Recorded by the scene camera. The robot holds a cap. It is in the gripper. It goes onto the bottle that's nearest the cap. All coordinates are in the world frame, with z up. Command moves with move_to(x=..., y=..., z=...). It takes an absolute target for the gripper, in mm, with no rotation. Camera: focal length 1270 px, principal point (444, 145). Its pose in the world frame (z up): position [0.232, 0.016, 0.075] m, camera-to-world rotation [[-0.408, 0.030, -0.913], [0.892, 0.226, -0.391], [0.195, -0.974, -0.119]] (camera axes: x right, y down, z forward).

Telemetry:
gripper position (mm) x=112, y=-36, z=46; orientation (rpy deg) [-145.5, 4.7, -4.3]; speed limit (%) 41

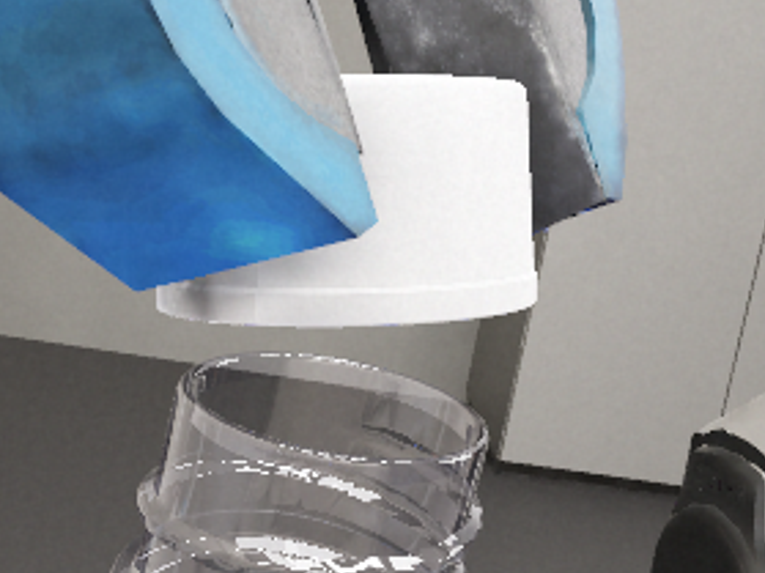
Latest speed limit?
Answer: 41%
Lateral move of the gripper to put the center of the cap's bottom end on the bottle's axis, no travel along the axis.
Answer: move_to(x=114, y=-34, z=46)
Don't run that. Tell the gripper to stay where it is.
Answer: move_to(x=112, y=-36, z=46)
